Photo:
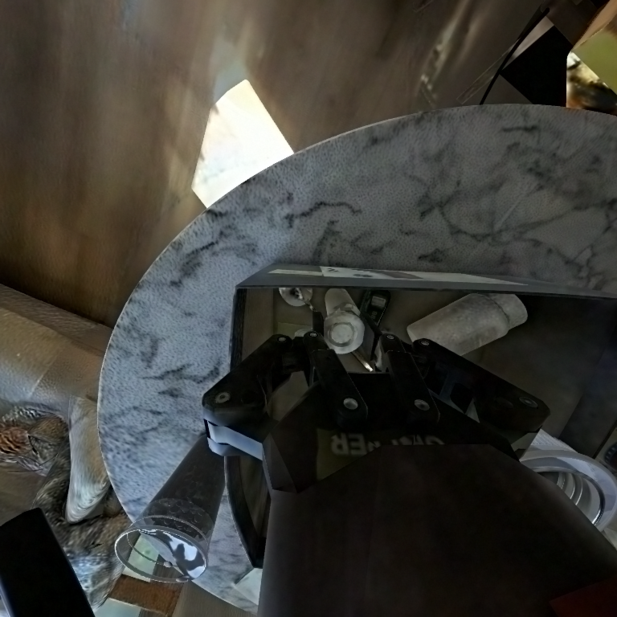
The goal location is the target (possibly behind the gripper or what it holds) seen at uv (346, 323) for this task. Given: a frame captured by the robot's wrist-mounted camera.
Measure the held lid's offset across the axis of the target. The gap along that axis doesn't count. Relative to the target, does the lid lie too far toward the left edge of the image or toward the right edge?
It lies too far toward the left edge.
